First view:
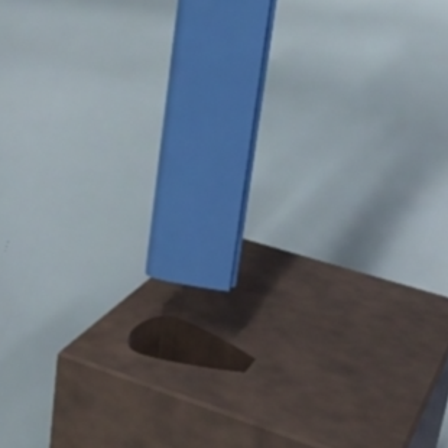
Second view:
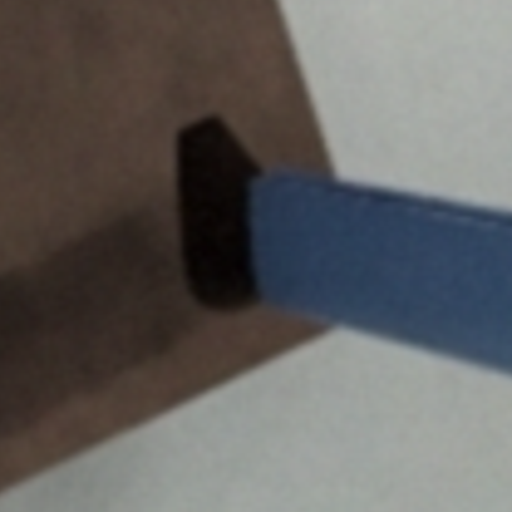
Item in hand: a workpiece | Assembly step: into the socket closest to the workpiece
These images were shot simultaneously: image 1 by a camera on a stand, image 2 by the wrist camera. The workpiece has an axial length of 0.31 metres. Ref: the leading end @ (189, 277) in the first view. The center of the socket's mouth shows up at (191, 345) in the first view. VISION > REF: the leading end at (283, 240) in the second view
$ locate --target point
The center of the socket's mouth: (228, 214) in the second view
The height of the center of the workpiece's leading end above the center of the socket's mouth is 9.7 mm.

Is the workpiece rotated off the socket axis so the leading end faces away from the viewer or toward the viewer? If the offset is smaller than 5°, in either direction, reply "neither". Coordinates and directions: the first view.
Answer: Toward
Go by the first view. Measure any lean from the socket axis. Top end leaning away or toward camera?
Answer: away
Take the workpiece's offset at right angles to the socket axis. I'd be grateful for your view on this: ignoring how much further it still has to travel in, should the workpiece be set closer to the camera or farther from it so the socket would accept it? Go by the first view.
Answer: closer
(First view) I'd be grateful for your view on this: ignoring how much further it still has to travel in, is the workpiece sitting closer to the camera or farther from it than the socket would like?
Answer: farther
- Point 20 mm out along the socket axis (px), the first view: (209, 215)
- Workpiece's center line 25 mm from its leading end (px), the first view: (213, 101)
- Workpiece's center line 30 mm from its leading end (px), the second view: (452, 280)
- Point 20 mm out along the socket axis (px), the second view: (348, 217)
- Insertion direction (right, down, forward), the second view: [-0.62, -0.08, 0.78]
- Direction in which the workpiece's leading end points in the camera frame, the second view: [-0.55, -0.17, 0.82]
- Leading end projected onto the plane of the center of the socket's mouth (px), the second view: (227, 238)
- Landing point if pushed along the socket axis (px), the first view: (181, 339)
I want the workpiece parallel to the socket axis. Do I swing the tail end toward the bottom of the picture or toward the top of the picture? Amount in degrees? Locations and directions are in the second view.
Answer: Up, 5°
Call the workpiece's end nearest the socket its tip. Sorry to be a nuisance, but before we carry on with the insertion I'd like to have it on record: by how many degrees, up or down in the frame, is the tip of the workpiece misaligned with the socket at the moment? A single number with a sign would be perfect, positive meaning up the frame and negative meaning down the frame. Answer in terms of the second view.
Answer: +5°
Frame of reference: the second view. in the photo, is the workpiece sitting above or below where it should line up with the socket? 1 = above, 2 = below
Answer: 2
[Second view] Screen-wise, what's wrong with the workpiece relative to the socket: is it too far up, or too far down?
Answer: It's too far down on the screen.
